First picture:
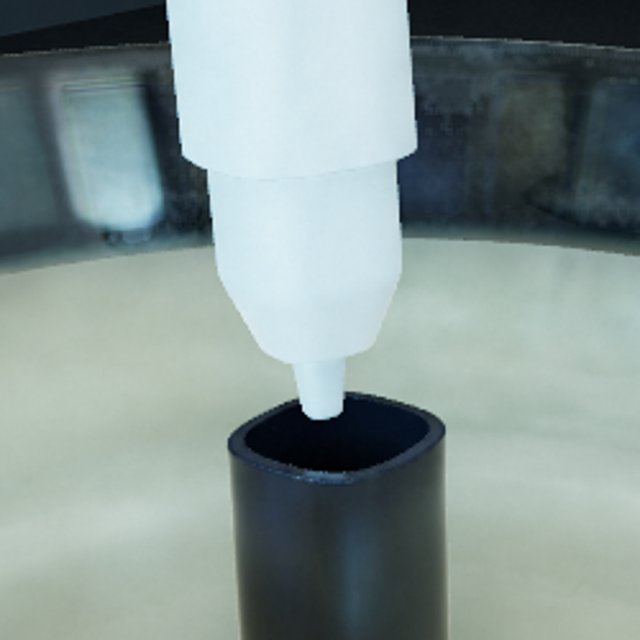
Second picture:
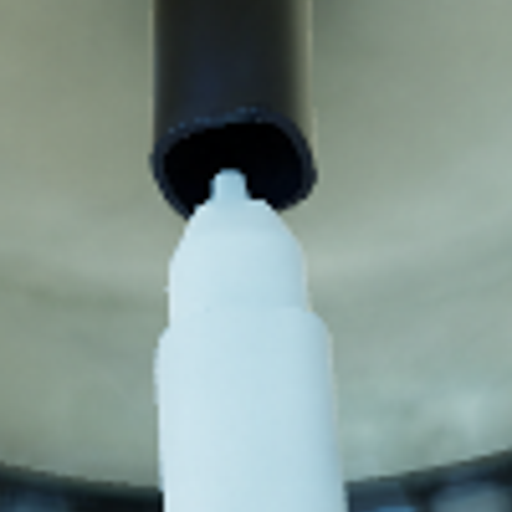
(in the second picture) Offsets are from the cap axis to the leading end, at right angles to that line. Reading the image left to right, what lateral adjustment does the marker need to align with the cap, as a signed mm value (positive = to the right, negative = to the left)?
+0.6 mm
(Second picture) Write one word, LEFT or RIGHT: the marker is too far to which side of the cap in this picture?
LEFT
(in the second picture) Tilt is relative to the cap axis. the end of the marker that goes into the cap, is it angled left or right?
left
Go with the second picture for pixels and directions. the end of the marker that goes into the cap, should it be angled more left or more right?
right
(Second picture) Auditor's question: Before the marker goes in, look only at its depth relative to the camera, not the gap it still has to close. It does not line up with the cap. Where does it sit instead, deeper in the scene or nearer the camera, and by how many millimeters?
Nearer the camera, 1.9 mm
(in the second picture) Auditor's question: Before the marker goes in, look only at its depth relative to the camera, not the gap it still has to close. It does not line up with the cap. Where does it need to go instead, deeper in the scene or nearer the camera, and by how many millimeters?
Deeper in the scene, 1.9 mm
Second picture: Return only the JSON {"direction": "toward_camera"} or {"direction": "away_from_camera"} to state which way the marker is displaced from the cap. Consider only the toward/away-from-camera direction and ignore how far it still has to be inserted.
{"direction": "toward_camera"}
